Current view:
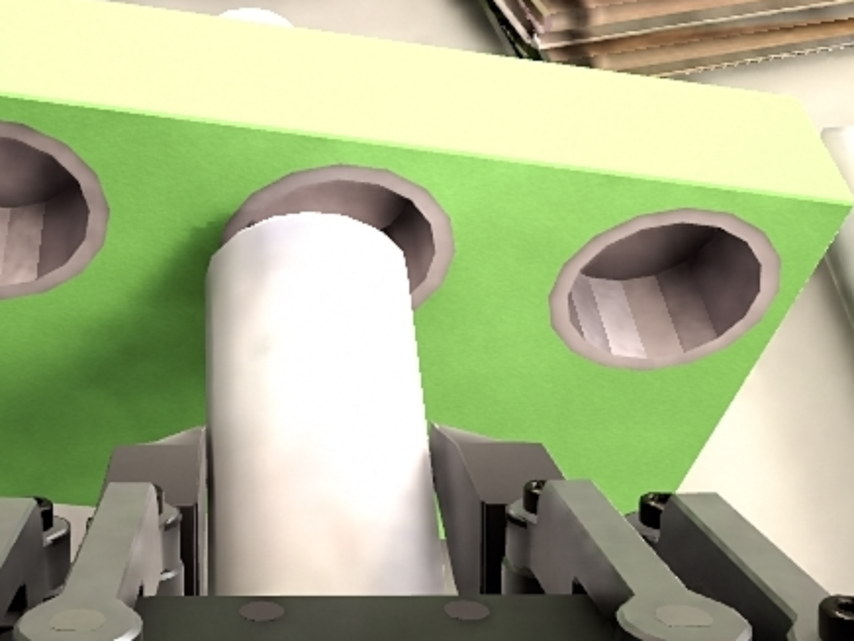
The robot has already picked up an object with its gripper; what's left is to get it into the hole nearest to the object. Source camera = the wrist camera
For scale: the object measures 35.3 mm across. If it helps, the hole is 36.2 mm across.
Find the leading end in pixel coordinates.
(305,266)

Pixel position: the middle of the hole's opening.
(336,254)

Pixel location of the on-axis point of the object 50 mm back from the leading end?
(323,531)

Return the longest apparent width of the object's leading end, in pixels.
193 px

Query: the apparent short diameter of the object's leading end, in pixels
110 px

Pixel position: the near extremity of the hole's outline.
(329,180)

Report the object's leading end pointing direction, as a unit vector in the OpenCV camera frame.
[-0.02, -0.76, 0.65]

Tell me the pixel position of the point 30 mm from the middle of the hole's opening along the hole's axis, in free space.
(350,379)

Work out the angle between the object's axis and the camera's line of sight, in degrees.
55°

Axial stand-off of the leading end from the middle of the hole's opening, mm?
7 mm

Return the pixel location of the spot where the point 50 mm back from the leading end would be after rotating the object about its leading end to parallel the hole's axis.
(326,500)

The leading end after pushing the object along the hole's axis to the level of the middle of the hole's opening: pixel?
(302,237)

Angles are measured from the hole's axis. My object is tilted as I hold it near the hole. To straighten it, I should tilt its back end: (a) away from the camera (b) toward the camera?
b

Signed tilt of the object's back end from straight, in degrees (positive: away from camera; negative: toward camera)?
+10°

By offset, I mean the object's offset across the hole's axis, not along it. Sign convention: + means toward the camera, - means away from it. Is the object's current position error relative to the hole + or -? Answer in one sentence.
The error is +.

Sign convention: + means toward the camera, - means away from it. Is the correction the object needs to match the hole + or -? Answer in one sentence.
The correction is -.

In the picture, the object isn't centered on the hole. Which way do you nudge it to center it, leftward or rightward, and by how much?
Rightward, 6 mm

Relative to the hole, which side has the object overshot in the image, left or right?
Left

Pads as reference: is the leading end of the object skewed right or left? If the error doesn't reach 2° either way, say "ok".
ok

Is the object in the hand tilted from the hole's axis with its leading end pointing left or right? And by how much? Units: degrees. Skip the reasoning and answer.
Right, 1°

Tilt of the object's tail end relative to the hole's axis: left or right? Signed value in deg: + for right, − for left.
-1
